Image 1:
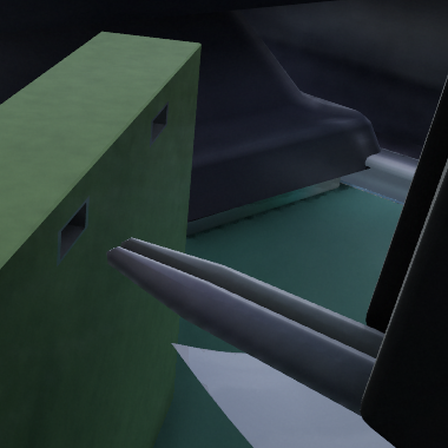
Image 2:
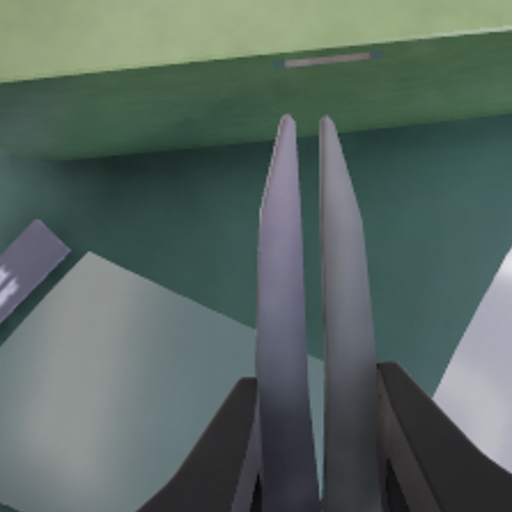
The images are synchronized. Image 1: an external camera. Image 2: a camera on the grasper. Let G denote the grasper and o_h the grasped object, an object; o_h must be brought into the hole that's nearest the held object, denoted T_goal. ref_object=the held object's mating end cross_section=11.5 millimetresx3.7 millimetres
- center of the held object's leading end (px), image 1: (112, 247)
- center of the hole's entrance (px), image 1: (73, 229)
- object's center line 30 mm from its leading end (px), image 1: (303, 338)
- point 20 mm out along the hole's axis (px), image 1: (205, 250)
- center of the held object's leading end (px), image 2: (306, 112)
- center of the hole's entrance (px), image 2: (328, 59)
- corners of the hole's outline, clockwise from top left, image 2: (284, 60), (373, 51), (370, 58), (285, 67)
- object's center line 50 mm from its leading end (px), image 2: (318, 430)
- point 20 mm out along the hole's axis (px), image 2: (345, 202)
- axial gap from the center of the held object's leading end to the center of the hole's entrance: 7 mm
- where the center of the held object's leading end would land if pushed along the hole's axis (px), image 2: (300, 62)
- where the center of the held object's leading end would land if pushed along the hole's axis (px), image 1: (65, 239)
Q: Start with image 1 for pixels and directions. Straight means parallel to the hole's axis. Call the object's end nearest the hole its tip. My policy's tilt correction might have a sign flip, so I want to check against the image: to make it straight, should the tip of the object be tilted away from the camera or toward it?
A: The tip should be tilted away from the camera.
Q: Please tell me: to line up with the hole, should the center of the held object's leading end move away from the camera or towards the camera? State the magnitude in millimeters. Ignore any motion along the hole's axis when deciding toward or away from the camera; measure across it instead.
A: away, 4 mm
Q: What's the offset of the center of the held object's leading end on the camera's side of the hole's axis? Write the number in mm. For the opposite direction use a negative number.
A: 4
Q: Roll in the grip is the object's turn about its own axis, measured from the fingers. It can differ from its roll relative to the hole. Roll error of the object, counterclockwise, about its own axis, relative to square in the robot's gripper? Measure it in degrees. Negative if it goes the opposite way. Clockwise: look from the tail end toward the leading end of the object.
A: -7
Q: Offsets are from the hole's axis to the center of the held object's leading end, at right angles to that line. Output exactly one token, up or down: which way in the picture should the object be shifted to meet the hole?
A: up
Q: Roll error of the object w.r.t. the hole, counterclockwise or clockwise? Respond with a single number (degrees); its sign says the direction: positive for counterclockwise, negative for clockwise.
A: -6
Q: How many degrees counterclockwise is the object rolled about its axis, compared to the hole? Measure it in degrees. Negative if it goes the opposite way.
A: -6
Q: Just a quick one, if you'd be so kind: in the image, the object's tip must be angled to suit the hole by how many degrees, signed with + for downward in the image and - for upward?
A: +16°
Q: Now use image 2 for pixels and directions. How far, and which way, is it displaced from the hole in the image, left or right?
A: 4 mm left
